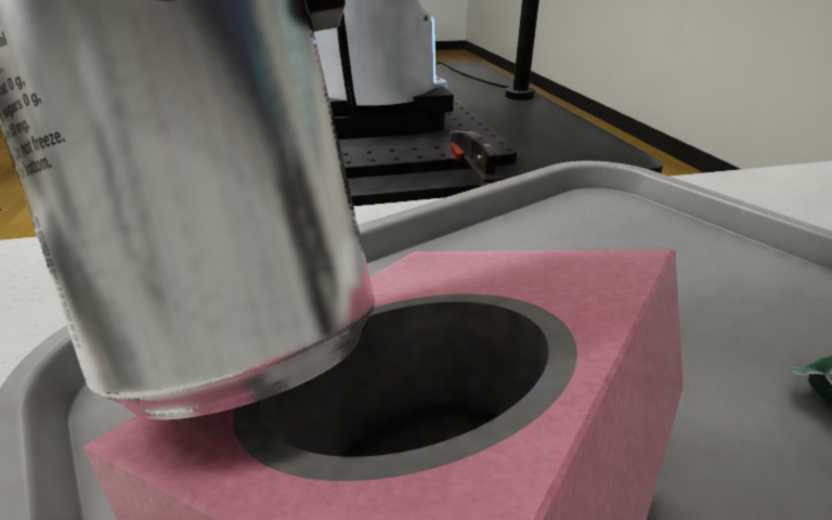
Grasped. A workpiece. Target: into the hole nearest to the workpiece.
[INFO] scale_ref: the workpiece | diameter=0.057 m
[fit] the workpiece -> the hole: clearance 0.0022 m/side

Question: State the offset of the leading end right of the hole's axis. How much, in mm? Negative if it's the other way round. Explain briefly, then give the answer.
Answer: Leading end at [252, 363], hole at [403, 359]
Gap along the axis ≈ 6.3 mm
Pushed straight in, it lands at [260, 389]
Its miss has a component of 145.4 px left
Scale that way ≈ 4.73 px/mm
Offset = 145.4 / 4.73 = 30.7 mm
Answer: -30.7
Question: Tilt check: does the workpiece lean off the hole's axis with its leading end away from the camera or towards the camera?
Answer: Towards
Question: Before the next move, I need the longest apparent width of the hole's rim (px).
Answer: 295 px
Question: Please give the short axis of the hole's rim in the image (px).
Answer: 140 px
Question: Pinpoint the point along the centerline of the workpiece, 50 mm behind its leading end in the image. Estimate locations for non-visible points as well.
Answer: [186, 127]
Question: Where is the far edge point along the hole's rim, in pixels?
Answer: [374, 314]
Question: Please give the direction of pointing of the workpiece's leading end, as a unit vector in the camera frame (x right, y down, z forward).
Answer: [0.21, 0.97, 0.16]
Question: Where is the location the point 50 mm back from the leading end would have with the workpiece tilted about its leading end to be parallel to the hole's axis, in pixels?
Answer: [173, 126]
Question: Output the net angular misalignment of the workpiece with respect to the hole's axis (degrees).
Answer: 7°
